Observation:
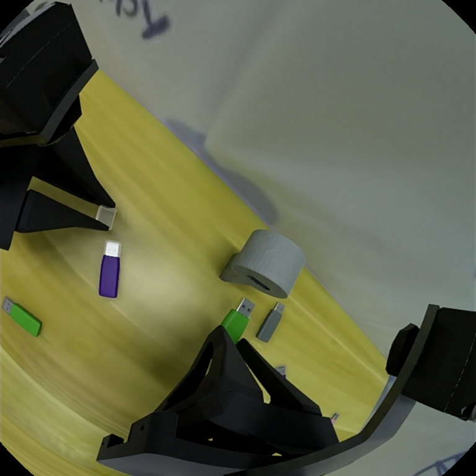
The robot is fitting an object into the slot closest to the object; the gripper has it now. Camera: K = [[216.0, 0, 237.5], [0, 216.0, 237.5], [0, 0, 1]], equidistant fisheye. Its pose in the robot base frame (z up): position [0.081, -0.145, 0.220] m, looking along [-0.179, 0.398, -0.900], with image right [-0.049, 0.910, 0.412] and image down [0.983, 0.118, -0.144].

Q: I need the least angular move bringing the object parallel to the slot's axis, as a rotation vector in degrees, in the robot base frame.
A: [0, 1, 0]
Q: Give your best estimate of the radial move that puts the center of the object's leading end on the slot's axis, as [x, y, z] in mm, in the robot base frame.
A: [-1.1, -1.9, 4.1]
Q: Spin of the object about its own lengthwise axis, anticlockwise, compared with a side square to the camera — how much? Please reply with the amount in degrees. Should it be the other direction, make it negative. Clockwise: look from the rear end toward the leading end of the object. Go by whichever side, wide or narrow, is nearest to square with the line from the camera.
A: -35
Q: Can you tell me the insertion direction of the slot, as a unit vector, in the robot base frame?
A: [-0.86, 0.51, 0.00]
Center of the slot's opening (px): (258, 283)
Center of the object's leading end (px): (248, 300)
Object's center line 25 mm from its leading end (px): (231, 329)
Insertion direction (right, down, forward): [0.51, -0.78, 0.36]
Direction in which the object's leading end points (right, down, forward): [0.51, -0.78, 0.37]
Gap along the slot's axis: 14.3 mm
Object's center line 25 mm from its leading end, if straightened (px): (231, 329)
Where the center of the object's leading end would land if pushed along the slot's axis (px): (258, 284)
